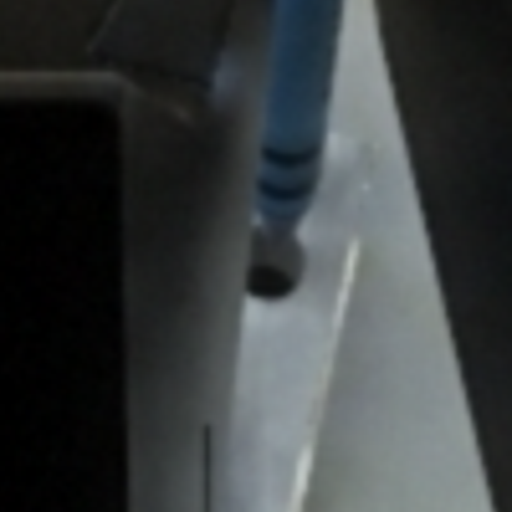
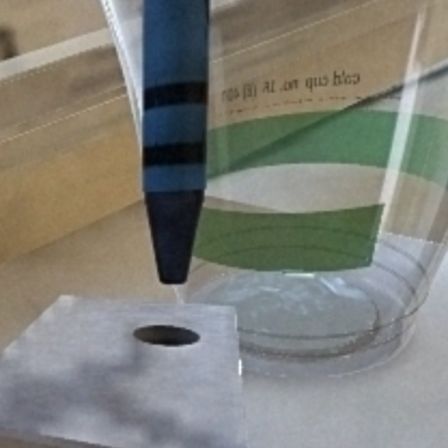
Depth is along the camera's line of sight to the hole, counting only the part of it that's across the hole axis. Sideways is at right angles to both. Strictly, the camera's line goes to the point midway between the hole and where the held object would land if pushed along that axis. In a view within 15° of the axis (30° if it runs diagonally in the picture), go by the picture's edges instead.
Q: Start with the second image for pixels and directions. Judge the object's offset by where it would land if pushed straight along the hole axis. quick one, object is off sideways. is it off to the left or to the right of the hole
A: to the right
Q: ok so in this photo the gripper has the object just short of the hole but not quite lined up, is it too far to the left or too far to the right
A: too far to the right
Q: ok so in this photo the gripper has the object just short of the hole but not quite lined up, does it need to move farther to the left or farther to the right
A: farther to the left
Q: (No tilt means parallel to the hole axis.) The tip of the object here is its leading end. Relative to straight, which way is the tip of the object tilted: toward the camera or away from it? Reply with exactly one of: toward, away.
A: toward
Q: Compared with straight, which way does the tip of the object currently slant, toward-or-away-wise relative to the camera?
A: Toward the camera
